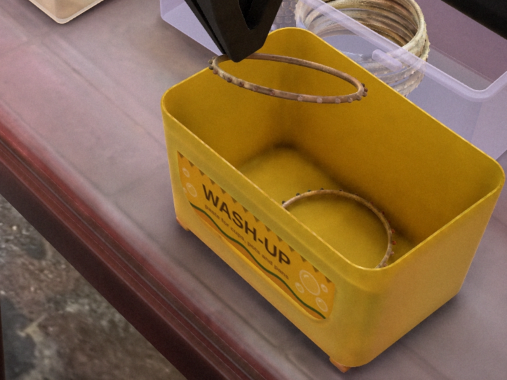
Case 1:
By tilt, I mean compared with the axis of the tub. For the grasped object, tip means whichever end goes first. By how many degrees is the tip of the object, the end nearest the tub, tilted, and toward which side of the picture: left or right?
5.8° to the left
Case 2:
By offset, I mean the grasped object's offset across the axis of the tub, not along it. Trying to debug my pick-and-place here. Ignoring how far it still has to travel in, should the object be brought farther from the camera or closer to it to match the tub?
Farther
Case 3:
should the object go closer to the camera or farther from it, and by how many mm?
farther from the camera, 18.0 mm
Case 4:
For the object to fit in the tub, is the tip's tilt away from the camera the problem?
No
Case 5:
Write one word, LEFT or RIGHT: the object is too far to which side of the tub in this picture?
LEFT
